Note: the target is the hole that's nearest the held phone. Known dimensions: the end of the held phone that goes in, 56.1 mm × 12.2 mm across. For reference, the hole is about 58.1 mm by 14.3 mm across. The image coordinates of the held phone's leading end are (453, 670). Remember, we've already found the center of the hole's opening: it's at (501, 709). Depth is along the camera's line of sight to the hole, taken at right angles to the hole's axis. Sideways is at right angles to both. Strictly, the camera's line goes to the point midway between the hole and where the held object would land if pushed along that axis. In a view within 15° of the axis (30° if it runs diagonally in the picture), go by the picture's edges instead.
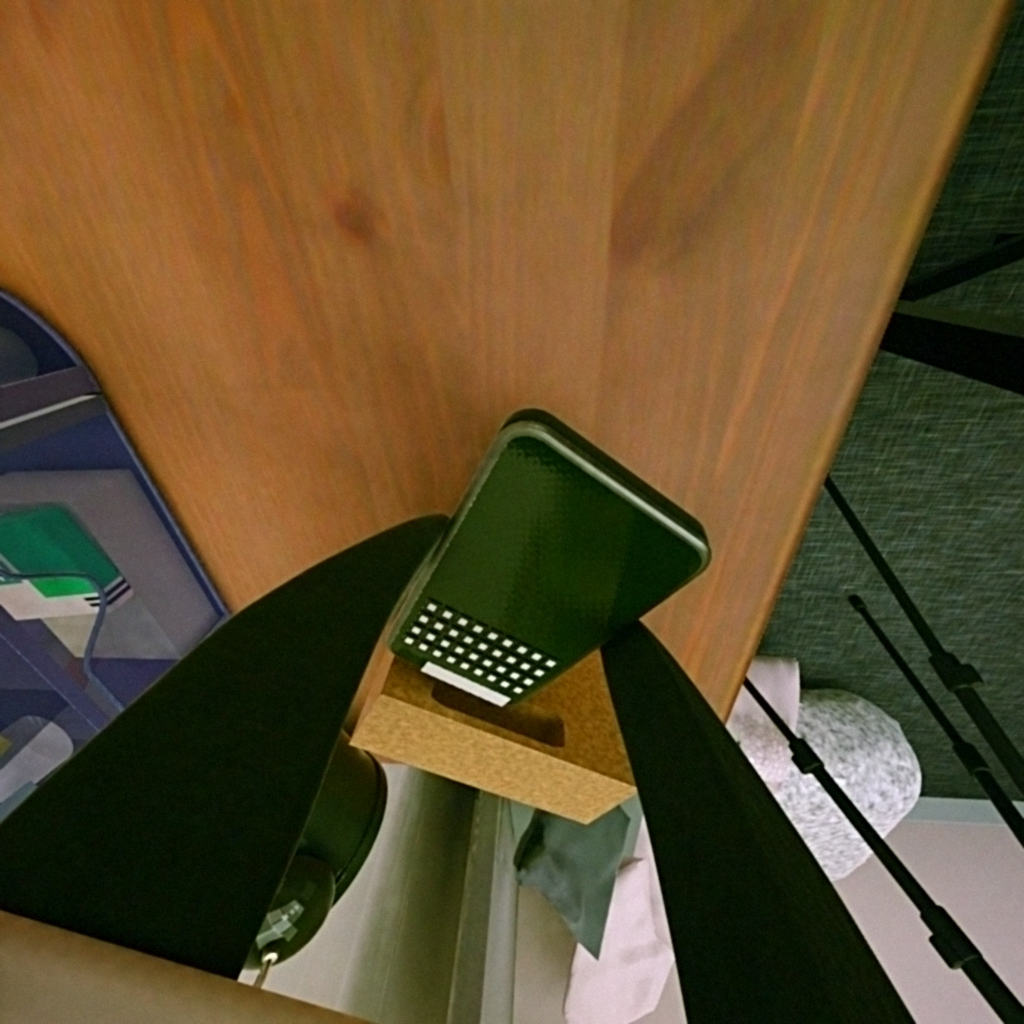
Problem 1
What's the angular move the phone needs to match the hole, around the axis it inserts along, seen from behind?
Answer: 3.1 degrees counterclockwise
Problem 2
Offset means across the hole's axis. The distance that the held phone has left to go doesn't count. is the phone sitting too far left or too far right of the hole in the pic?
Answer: too far left
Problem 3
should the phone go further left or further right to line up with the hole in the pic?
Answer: further right
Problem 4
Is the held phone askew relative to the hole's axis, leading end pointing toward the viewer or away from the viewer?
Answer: away
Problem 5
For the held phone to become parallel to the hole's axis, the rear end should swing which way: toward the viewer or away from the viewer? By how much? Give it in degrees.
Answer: 6.6° away
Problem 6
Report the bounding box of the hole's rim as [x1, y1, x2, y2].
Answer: [431, 670, 564, 747]
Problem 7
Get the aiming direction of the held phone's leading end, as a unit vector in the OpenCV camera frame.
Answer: [-0.45, 0.66, 0.60]
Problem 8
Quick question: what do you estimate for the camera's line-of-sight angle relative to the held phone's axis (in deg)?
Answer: 32.1
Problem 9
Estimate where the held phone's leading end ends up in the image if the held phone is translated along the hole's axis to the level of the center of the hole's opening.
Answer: (444, 682)
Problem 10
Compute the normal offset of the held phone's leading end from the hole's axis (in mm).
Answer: 25
